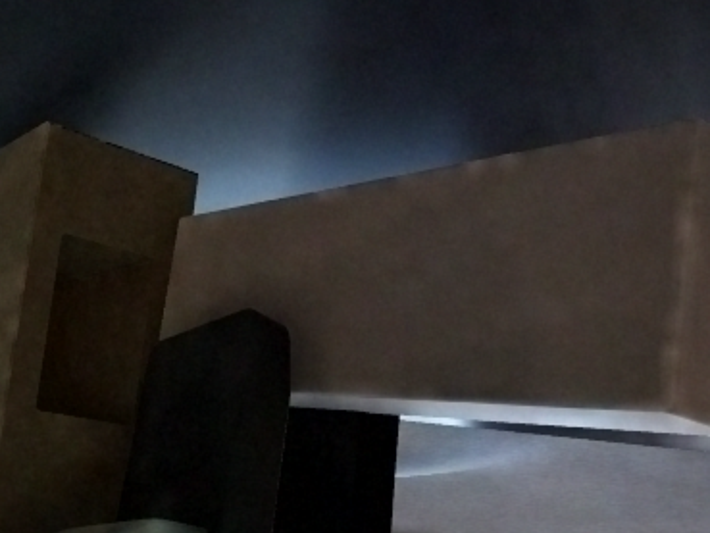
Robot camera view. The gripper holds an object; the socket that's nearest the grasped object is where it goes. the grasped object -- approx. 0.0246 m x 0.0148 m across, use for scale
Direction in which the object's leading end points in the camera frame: [-0.60, 0.01, 0.80]

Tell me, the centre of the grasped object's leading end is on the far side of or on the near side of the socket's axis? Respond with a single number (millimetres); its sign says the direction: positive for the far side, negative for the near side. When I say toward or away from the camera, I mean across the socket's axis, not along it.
14.0

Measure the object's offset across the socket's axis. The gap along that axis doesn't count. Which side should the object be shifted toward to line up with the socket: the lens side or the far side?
the lens side
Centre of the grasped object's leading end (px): (205, 312)
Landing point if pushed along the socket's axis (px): (178, 316)
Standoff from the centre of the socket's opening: 7.2 mm
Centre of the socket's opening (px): (97, 330)

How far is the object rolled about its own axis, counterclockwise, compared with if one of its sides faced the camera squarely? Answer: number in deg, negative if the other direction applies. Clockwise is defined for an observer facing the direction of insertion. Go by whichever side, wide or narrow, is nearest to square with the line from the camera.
-15

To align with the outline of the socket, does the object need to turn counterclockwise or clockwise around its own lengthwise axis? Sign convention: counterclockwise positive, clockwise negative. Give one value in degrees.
1

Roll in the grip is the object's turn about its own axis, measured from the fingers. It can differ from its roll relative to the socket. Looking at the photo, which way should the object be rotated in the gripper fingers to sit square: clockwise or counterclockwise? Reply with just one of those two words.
clockwise

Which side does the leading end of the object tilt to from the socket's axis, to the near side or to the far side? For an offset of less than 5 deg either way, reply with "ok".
ok
